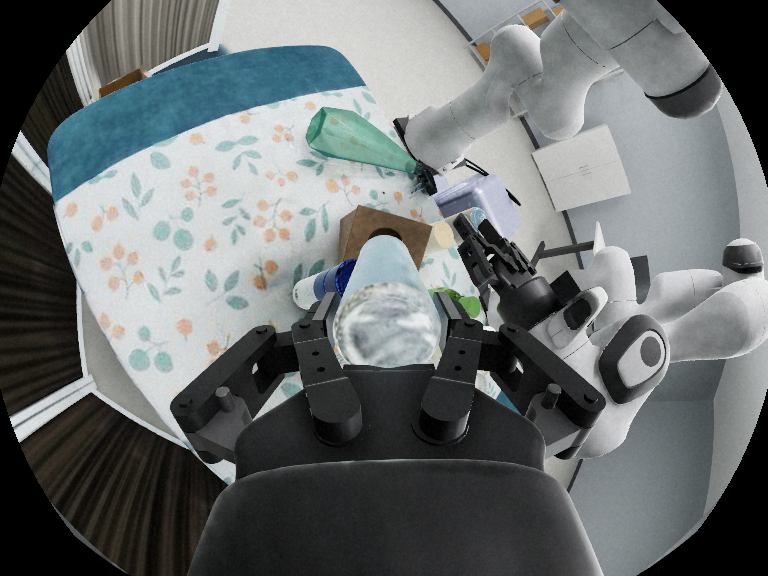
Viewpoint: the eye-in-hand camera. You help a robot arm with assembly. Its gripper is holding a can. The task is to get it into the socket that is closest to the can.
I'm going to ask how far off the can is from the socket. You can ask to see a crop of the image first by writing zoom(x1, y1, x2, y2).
zoom(290, 190, 450, 350)
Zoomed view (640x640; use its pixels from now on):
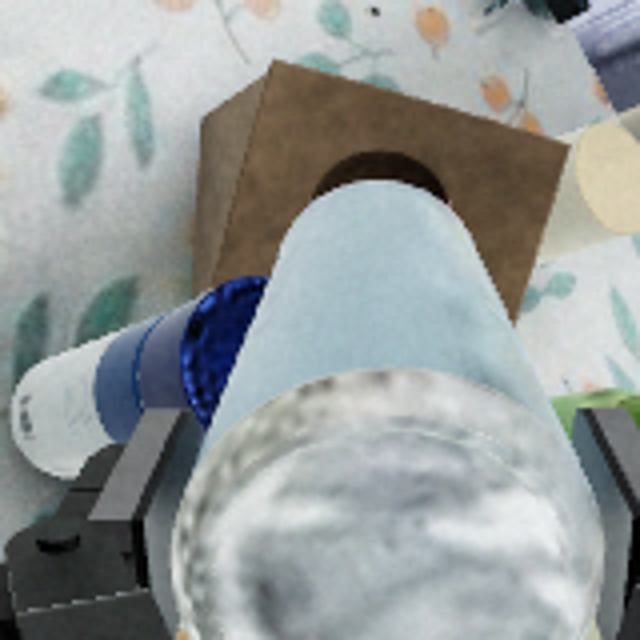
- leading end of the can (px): (378, 280)
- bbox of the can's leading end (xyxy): [276, 180, 479, 376]
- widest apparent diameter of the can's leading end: 204 px
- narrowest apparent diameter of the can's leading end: 195 px
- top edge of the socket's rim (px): (379, 150)
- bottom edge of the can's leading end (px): (377, 376)
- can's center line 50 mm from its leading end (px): (380, 342)
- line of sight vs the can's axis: 15°
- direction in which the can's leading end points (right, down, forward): [-0.01, -0.35, 0.94]
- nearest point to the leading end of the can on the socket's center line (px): (380, 282)
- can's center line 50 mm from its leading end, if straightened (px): (378, 321)
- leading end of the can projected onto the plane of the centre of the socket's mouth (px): (377, 222)

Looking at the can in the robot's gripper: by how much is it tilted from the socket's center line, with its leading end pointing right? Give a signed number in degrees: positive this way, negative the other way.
-1

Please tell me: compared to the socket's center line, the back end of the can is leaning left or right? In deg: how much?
right, 1°

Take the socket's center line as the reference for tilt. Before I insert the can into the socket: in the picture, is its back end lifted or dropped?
Dropped

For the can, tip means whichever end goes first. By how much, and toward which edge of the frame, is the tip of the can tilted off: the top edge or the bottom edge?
5° toward the top edge

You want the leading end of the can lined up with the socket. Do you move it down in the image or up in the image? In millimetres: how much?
0 mm
